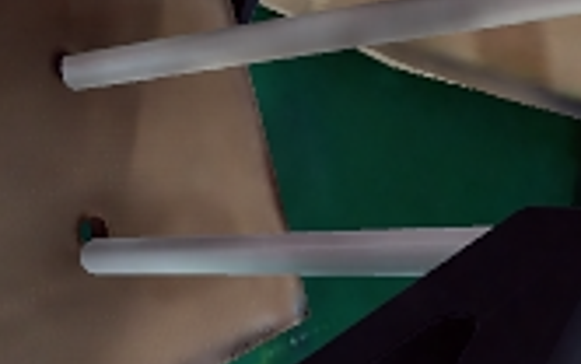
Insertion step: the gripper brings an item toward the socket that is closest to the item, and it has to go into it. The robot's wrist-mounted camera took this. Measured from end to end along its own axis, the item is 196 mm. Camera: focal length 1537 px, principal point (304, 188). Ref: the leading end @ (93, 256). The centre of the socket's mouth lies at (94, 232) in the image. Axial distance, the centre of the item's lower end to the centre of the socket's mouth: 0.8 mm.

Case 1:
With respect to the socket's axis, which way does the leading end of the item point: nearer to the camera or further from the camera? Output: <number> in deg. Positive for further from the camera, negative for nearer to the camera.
7
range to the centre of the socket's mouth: 21.6 cm
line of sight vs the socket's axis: 34 deg
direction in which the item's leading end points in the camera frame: [-0.57, 0.04, 0.82]
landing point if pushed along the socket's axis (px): (90, 256)
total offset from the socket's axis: 3.4 mm
